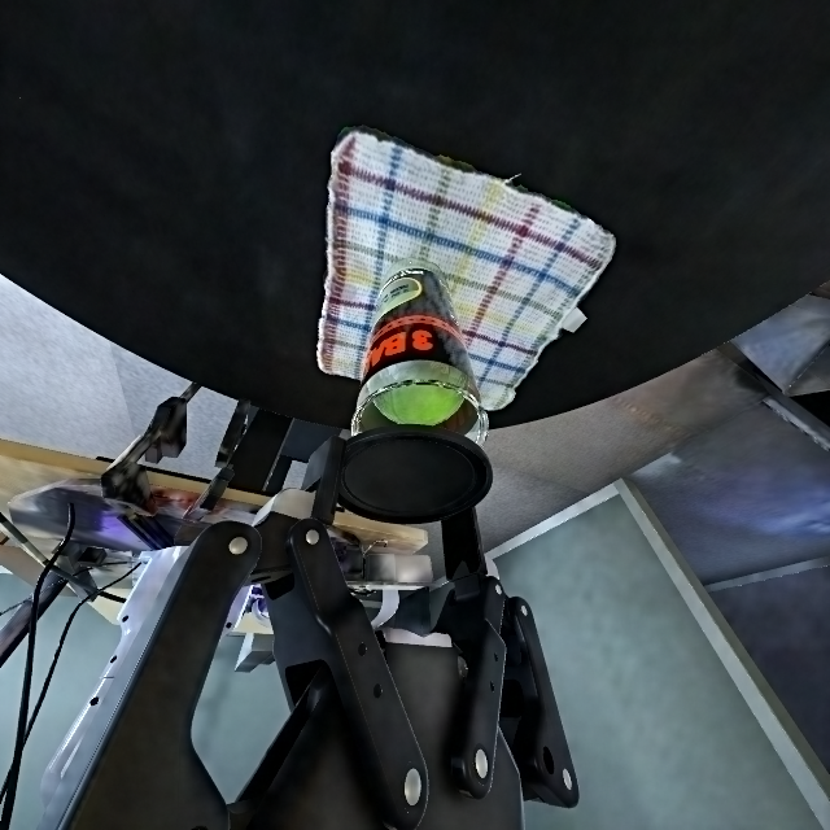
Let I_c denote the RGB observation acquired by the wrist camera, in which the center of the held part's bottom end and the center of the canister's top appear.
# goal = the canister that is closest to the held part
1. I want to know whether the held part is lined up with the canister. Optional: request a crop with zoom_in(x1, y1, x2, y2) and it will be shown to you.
zoom_in(290, 300, 610, 620)
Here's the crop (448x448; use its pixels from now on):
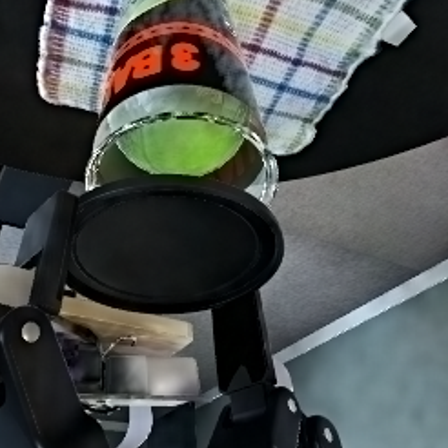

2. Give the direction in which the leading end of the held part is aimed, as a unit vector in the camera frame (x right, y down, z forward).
[-0.02, -0.70, 0.72]

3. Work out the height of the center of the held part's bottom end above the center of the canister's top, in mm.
23 mm

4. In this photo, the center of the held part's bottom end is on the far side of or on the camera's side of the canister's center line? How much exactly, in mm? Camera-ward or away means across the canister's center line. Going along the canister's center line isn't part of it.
far side, 6 mm

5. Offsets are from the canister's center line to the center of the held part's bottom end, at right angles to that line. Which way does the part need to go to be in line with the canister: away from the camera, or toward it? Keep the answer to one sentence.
It needs to go toward the camera.

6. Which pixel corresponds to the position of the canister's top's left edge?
(84, 194)

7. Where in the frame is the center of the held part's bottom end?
(166, 250)

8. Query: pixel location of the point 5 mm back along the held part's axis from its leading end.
(166, 262)

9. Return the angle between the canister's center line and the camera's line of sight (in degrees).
49°

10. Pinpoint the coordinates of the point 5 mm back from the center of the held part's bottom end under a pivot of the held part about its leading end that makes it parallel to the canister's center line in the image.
(166, 262)

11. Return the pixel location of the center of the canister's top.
(181, 192)

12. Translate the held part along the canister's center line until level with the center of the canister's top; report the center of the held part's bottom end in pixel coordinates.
(166, 202)
